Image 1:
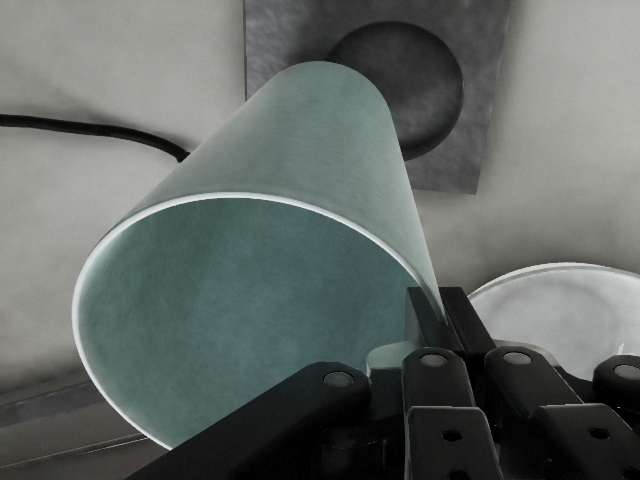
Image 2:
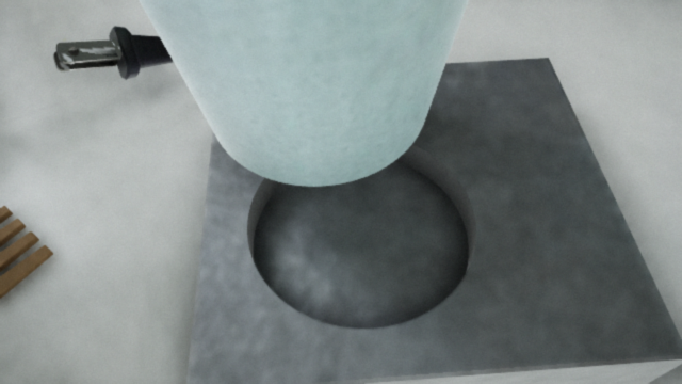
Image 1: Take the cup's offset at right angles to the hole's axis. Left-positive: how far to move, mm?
-23.5 mm
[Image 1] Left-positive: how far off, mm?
23.5 mm
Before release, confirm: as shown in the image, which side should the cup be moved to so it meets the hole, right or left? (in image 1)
Right
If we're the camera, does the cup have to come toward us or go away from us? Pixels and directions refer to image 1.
toward us
